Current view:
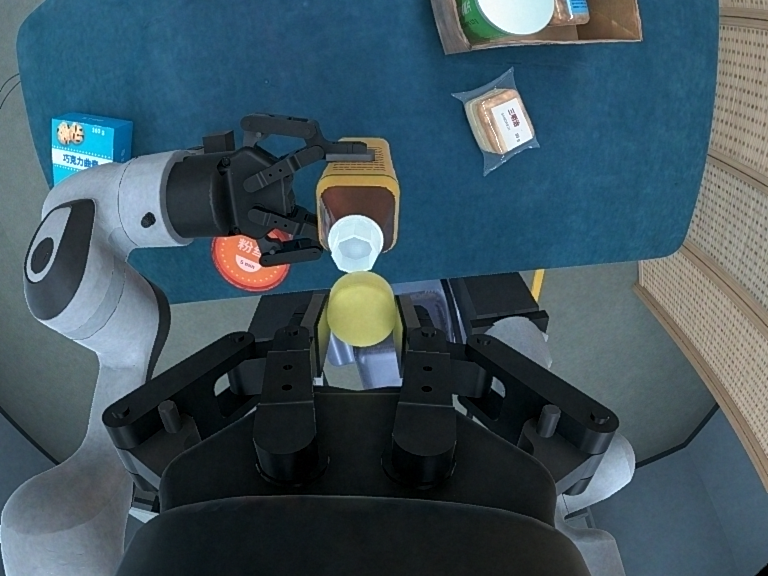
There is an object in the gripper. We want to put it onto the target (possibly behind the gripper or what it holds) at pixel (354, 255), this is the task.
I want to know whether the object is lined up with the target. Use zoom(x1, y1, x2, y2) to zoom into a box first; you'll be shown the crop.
zoom(290, 220, 430, 360)
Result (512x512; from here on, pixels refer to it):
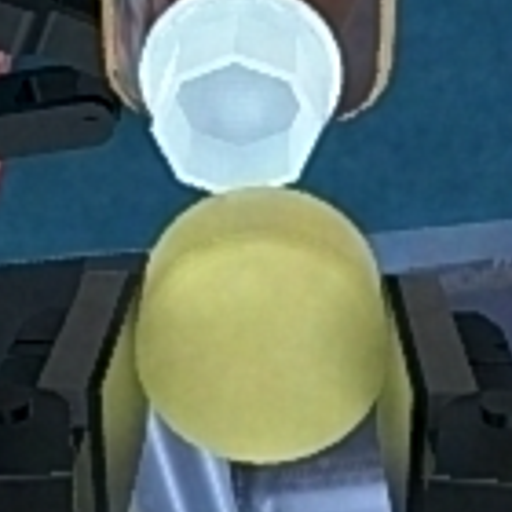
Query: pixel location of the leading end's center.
[262, 298]
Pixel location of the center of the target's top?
[236, 128]
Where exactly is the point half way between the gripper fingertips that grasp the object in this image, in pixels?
[262, 365]
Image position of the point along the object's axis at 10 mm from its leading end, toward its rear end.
[262, 330]
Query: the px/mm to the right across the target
6.6
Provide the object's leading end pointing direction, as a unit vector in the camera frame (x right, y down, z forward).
[-0.06, -0.36, 0.93]
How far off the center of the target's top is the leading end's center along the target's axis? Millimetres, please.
36 mm
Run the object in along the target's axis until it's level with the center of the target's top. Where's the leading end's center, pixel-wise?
[267, 156]
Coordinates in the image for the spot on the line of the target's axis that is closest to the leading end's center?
[225, 268]
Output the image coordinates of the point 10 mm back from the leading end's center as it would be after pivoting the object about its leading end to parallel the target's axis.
[260, 347]
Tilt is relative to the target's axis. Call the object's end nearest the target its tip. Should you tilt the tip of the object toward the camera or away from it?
toward
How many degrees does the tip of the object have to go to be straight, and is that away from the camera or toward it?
14°, toward the camera
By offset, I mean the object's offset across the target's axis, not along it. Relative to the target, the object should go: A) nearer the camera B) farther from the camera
A
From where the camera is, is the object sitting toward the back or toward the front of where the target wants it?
back
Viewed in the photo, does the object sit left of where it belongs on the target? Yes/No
No
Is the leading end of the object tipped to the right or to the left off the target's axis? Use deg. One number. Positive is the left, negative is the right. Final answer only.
0
